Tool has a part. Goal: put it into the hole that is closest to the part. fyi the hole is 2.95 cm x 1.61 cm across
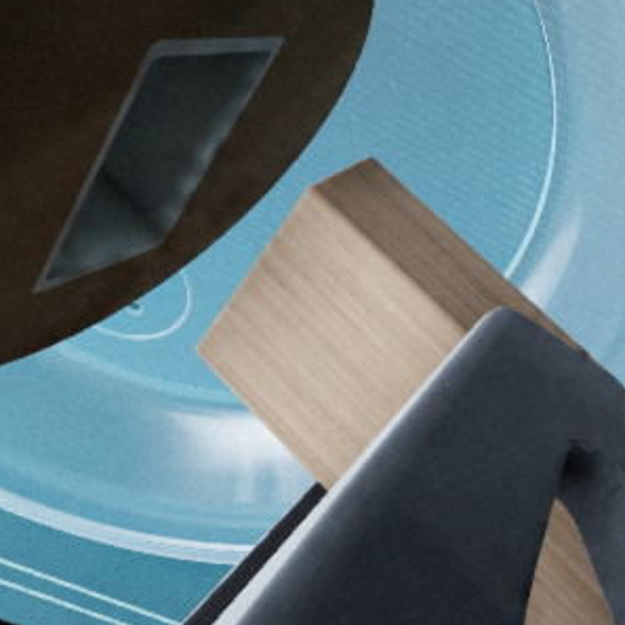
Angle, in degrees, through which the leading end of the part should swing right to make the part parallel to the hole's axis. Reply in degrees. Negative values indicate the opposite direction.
3
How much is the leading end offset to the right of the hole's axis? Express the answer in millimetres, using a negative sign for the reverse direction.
3.4
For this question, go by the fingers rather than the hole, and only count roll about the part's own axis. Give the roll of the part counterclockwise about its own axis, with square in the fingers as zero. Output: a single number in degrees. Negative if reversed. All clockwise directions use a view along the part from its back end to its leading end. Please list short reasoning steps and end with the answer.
Across its leading end, its midline runs from [228, 324] to [342, 166]
Square in the fingers, that would run from [229, 323] to [341, 167]
So it's rolled about 1° clockwise
Answer: -1
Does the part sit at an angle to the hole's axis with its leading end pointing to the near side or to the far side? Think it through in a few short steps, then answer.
If it were straight, the part would be seen about 76° from end-on
It's seen about 79° from end-on
Its back end leans 79 - 76 = 3° to the far side, so its leading end points to the near side
Answer: near side
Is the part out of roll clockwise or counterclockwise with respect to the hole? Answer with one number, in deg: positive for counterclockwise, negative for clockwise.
1
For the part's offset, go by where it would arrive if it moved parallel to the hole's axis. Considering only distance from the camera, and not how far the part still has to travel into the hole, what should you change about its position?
Move it closer to the camera
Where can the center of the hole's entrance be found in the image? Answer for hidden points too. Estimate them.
[158, 166]
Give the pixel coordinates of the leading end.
[280, 252]
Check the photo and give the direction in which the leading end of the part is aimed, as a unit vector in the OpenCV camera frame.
[-0.72, -0.67, 0.18]
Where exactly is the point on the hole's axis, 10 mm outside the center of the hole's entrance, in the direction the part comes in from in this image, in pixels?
[220, 235]
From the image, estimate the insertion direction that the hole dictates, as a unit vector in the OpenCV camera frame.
[-0.69, -0.69, 0.23]
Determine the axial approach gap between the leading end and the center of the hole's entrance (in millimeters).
13.1 mm
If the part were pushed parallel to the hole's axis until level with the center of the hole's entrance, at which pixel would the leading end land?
[207, 173]
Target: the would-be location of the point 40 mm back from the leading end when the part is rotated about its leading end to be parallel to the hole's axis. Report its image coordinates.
[546, 540]
